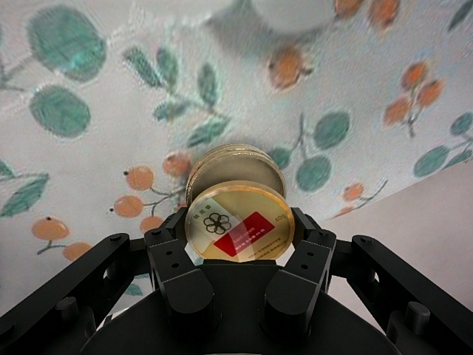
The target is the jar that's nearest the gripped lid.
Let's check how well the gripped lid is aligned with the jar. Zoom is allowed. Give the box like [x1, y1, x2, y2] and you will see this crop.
[80, 130, 300, 350]
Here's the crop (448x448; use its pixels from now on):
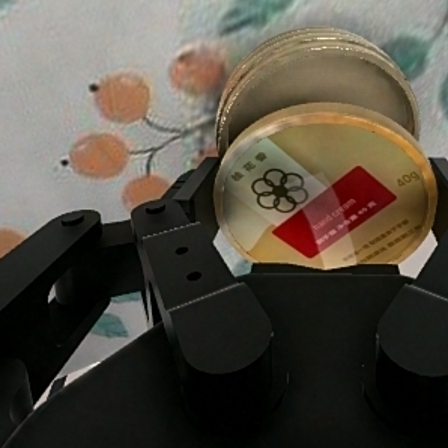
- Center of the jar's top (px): x=323, y=144
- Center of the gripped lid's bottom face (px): x=325, y=196
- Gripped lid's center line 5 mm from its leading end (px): x=325, y=206
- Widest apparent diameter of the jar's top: 206 px
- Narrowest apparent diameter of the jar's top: 171 px
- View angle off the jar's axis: 35°
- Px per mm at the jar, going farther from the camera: 2.4
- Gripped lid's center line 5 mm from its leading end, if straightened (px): x=328, y=205
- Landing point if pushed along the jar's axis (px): x=320, y=181
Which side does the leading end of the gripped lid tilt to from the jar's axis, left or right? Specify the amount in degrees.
11° right
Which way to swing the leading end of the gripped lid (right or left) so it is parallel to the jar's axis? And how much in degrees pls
11° left
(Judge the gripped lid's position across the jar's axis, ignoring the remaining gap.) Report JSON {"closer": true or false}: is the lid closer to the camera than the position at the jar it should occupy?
{"closer": false}
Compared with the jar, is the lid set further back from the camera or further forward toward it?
Further back
